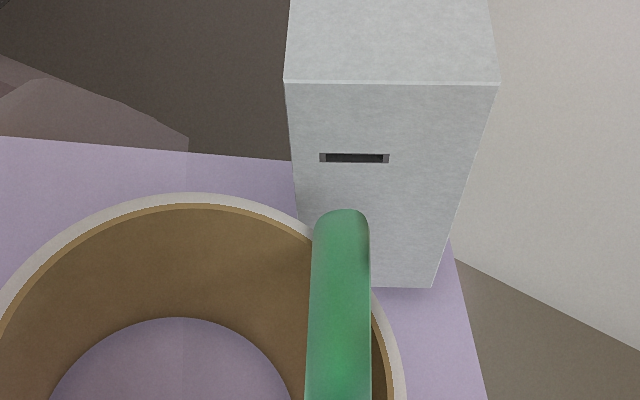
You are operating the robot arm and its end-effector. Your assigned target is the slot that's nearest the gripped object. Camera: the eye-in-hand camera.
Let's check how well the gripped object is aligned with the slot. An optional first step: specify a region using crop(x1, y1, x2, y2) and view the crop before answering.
crop(220, 90, 520, 390)
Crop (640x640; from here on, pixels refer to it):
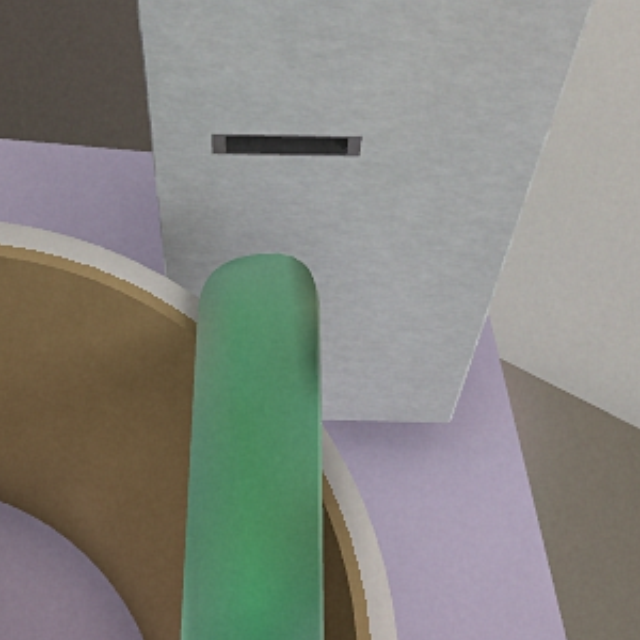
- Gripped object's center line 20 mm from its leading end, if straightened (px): (256, 427)

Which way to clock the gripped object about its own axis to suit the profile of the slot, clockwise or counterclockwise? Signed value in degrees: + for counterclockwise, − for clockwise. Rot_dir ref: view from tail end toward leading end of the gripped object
-14

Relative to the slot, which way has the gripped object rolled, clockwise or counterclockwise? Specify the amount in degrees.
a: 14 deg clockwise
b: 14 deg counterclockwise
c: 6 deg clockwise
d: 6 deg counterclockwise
b
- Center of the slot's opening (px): (286, 145)
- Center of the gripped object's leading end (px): (259, 258)
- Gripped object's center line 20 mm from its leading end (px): (256, 427)

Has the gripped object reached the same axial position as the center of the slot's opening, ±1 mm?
No

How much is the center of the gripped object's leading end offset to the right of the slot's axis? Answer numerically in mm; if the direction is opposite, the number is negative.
-2.8

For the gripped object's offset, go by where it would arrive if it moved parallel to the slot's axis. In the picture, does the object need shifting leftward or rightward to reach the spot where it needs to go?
It needs shifting rightward.
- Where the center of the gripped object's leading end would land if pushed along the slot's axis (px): (262, 142)
